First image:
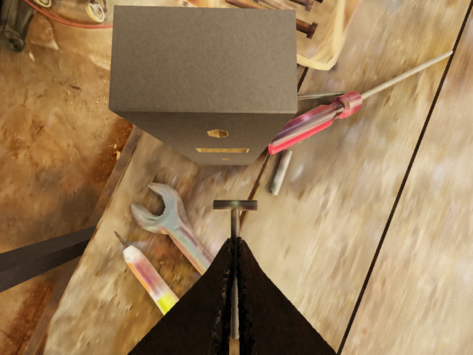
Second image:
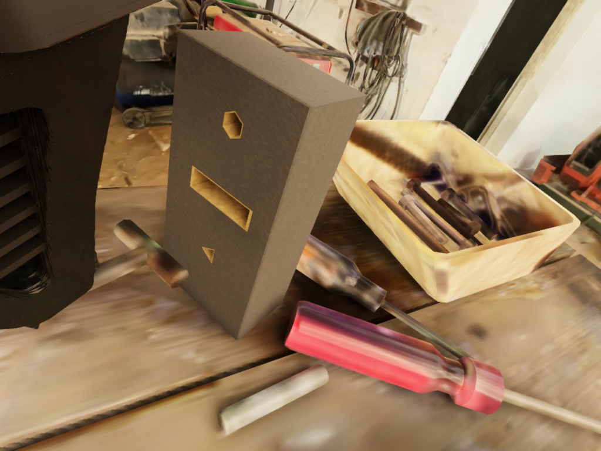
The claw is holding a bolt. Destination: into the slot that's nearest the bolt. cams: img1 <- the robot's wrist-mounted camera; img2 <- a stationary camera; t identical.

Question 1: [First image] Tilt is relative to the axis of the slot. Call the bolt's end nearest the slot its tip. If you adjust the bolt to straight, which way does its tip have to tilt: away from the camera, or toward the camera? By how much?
Toward the camera, 2 degrees
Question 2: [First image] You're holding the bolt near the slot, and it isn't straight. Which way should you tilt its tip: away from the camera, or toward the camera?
toward
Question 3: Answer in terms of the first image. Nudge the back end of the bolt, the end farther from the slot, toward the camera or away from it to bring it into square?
Away from it
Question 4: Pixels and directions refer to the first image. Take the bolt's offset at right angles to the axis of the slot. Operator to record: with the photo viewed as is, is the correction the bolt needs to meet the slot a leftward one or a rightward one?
Leftward
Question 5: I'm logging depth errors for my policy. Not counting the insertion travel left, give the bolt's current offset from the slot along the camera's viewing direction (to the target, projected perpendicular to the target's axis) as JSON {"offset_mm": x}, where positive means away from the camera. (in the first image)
{"offset_mm": 1.9}
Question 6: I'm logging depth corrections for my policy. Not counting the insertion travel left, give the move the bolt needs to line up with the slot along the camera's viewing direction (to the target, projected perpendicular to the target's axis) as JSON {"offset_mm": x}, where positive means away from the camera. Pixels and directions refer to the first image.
{"offset_mm": -1.9}
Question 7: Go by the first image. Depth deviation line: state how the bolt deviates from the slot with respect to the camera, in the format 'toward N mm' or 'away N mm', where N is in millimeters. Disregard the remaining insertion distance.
away 1.9 mm
